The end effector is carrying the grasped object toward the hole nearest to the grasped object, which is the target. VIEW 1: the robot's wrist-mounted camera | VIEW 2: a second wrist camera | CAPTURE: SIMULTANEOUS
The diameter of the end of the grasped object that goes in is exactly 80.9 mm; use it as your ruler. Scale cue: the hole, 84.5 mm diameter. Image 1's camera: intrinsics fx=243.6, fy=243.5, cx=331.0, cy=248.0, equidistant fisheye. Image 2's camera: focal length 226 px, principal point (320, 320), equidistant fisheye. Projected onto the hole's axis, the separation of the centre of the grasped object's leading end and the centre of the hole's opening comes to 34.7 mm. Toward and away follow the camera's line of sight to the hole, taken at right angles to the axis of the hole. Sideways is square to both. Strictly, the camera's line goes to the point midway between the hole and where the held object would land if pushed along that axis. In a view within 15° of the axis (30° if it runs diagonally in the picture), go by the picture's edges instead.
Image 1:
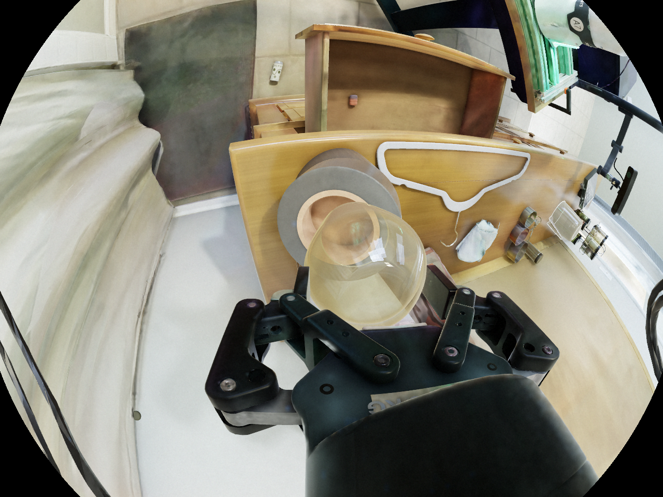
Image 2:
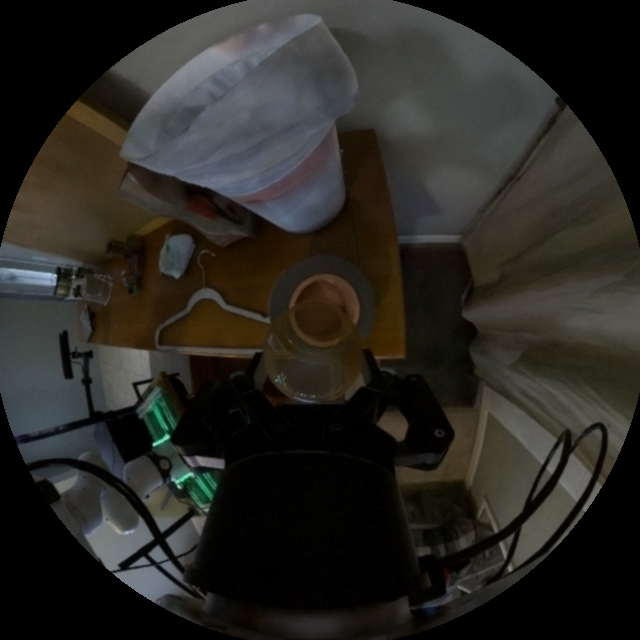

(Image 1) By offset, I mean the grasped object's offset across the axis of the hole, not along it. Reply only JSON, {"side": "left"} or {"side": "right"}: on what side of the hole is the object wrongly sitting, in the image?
{"side": "right"}

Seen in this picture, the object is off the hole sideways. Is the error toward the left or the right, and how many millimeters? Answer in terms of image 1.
Toward the right, 19.7 mm

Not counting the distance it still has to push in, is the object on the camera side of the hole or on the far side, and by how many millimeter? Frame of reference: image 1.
On the camera side, 20.5 mm.

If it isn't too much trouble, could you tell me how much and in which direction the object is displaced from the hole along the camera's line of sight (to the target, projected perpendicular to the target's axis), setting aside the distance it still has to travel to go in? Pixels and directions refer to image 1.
20.5 mm toward the camera

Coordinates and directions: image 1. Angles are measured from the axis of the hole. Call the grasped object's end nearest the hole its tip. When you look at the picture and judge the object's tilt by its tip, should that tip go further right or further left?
The tip should go further right.

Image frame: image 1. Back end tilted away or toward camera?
toward

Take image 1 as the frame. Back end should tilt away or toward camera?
away
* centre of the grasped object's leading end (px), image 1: (354, 235)
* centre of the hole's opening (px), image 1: (337, 230)
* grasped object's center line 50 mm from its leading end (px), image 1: (362, 257)
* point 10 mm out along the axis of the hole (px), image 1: (335, 234)
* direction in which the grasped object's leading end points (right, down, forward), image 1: [-0.03, -0.40, 0.92]
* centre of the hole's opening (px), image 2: (325, 310)
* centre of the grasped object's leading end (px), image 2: (314, 327)
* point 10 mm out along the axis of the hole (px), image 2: (327, 311)
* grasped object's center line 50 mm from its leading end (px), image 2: (313, 345)
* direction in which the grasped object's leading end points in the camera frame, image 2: [-0.01, -0.30, 0.95]
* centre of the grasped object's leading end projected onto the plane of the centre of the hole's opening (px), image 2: (308, 323)
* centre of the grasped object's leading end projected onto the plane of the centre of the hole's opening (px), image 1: (358, 221)

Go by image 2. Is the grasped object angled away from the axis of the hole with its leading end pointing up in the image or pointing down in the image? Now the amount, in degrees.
up, 15 degrees

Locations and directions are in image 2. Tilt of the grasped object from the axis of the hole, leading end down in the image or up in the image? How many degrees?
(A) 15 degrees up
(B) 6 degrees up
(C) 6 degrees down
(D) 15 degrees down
A
